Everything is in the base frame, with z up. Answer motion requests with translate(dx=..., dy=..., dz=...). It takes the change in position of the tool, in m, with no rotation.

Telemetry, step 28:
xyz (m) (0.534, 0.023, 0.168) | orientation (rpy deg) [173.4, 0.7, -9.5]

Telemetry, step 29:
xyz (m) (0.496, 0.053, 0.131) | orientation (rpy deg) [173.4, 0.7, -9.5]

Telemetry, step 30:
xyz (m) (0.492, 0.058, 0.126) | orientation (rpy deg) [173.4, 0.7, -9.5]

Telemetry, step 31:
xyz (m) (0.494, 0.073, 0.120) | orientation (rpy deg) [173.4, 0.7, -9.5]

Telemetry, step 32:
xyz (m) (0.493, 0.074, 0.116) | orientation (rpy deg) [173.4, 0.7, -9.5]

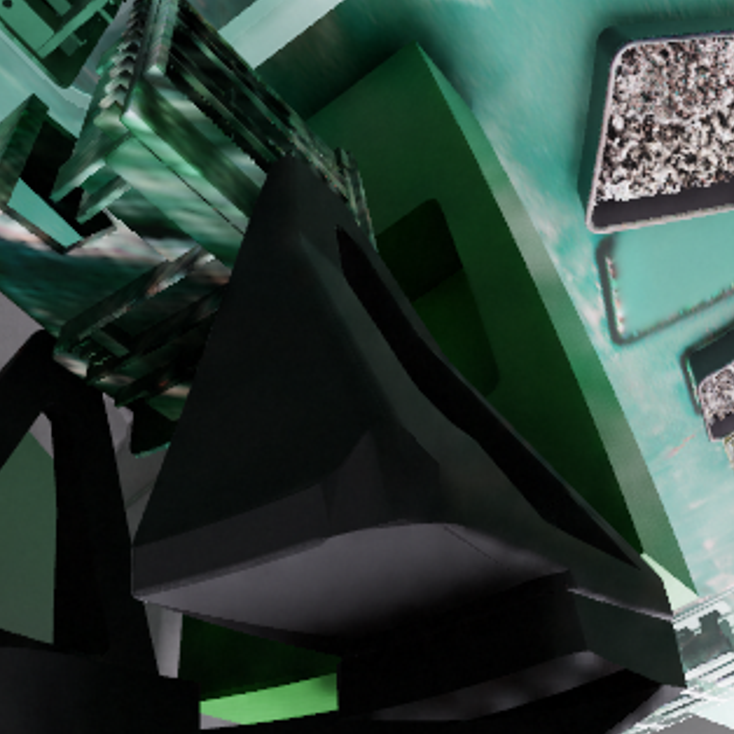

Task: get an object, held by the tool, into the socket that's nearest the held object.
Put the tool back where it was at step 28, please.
translate(dx=0.041, dy=-0.051, dz=0.052)
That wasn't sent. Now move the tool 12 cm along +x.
translate(dx=0.120, dy=0.000, dz=0.000)
